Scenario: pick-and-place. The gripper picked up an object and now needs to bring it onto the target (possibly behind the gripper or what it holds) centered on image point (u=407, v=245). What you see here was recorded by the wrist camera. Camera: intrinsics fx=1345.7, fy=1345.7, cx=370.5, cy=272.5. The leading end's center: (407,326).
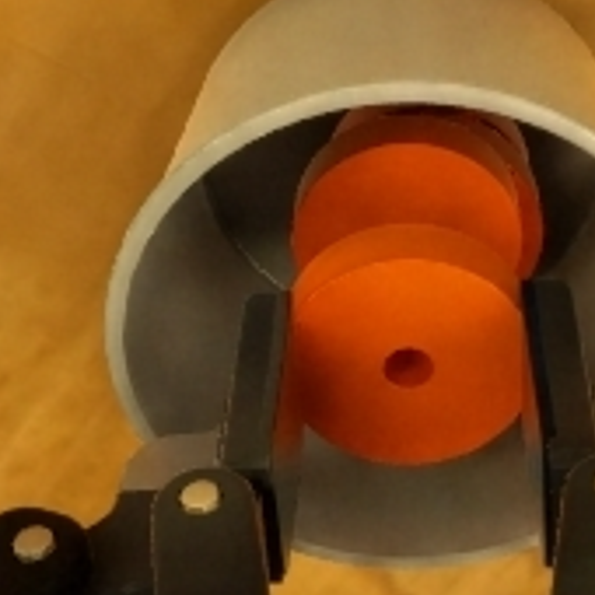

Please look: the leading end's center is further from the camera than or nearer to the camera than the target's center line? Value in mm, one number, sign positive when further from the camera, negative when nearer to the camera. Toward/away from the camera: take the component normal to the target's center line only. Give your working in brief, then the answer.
Leading end at (407,326), target at (407,245)
Gap along the axis ≈ 19.1 mm
Pushed straight on, it lands at (406,255)
Its miss has a component of 9.9 px further from the camera
Scale that way ≈ 5.27 px/mm
Offset = 9.9 / 5.27 = 1.9 mm
=> +1.9

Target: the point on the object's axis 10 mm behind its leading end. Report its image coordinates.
(408,368)

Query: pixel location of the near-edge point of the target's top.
(405,143)

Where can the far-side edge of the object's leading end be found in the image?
(409,421)

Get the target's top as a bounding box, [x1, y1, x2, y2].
[291, 145, 521, 336]

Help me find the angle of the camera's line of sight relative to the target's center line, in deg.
33

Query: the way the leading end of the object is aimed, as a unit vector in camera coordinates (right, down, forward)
[0.01, -0.56, 0.83]

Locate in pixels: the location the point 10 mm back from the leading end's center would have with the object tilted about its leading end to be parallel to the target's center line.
(408,369)
